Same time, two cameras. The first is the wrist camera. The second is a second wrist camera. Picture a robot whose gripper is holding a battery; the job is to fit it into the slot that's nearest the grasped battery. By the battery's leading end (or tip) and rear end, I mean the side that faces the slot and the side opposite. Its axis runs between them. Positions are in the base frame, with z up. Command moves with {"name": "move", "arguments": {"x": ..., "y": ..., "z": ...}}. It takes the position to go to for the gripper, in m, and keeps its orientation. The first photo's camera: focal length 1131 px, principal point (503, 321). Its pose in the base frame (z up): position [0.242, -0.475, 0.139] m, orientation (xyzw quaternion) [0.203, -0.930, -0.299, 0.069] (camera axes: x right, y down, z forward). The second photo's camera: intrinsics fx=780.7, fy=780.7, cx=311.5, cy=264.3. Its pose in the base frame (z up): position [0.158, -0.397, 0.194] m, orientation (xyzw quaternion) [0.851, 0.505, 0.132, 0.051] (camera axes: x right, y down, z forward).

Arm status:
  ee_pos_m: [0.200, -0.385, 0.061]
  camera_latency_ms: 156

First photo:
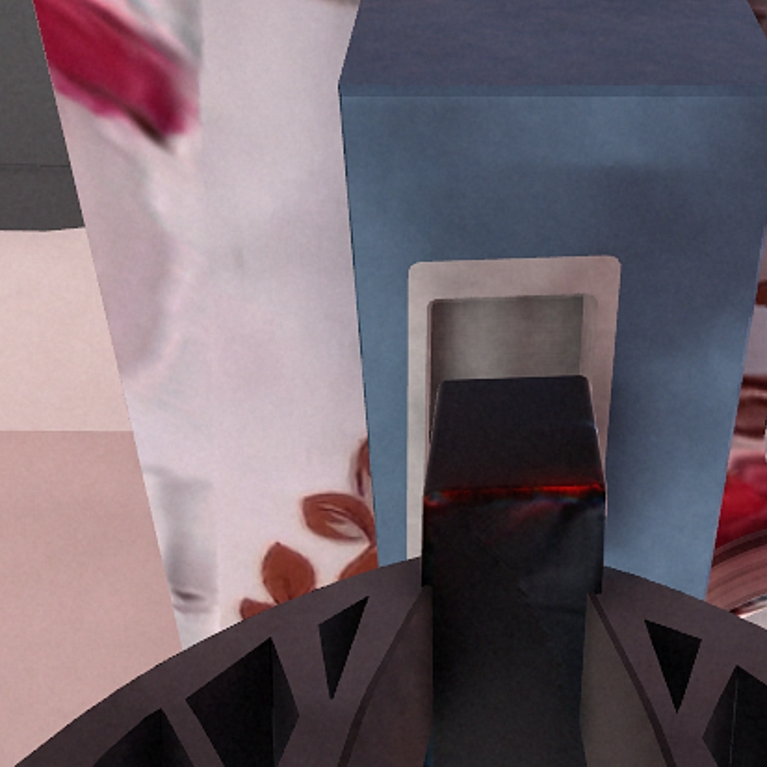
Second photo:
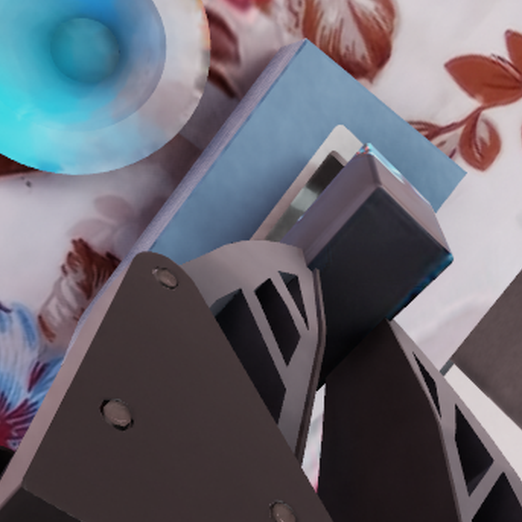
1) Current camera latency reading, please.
156 ms

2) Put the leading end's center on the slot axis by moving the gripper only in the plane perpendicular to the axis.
{"name": "move", "arguments": {"x": 0.203, "y": -0.390, "z": 0.061}}

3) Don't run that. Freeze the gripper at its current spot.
{"name": "move", "arguments": {"x": 0.200, "y": -0.385, "z": 0.061}}
